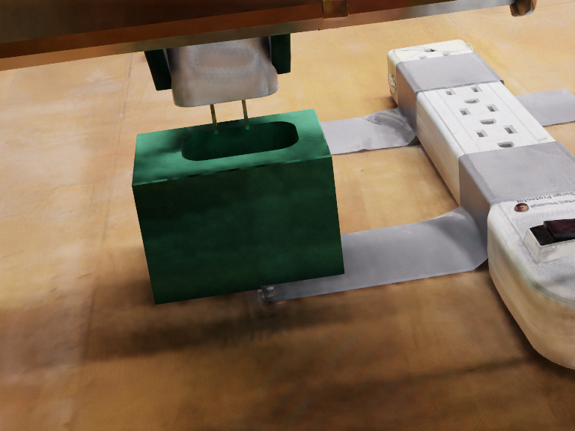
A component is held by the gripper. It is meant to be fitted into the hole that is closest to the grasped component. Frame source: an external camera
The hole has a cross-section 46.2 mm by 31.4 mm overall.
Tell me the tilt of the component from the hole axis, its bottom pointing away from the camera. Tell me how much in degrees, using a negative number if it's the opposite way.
-1
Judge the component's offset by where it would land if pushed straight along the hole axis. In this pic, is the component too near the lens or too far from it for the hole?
Too far
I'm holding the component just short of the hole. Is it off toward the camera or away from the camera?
It's off away from the camera.
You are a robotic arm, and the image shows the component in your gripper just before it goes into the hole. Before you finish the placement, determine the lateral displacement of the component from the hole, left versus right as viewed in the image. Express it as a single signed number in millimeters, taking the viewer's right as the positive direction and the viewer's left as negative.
-2.4 mm
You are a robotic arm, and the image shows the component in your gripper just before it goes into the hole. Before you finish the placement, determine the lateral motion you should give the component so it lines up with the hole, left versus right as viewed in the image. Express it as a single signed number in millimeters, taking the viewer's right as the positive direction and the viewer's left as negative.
+2.4 mm
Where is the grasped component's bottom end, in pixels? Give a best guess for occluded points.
(231, 130)
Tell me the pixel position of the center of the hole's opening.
(239, 140)
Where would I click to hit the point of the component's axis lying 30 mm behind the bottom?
(221, 58)
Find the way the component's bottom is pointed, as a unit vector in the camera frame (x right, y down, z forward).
[0.12, 0.90, 0.41]
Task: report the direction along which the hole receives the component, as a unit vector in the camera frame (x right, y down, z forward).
[0.12, 0.90, 0.43]
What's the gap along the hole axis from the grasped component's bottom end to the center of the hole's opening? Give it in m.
0.0010 m
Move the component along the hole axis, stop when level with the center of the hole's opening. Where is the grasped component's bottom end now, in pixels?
(232, 132)
